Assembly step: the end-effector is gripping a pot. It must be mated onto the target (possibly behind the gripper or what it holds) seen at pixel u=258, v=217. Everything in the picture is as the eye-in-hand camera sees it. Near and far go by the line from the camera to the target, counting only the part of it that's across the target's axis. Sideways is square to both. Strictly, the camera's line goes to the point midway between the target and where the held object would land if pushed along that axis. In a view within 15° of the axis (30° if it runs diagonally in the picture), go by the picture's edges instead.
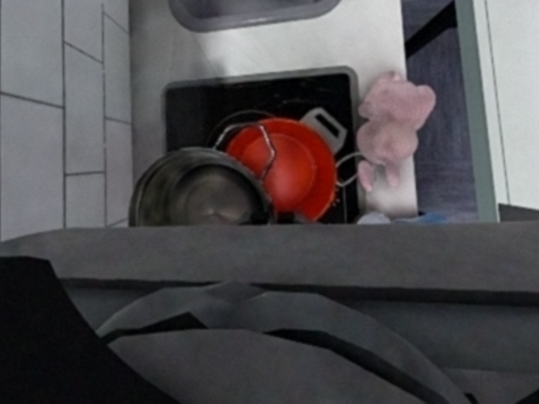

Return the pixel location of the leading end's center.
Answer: [214, 212]
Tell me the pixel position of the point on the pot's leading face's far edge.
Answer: [190, 254]
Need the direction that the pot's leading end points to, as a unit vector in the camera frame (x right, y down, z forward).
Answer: [0.22, -0.06, 0.97]
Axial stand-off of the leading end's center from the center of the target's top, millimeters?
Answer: Unclear from this far: about 41 to 63 mm. A closer look would help.
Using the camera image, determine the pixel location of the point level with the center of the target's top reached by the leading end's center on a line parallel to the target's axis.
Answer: [227, 200]
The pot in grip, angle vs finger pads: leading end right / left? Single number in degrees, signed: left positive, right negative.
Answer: -4.1
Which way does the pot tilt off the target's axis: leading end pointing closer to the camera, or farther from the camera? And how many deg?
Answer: closer, 7.2 degrees
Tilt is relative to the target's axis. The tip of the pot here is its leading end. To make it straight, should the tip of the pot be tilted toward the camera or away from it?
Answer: The tip should be tilted 7.2° away from the camera.
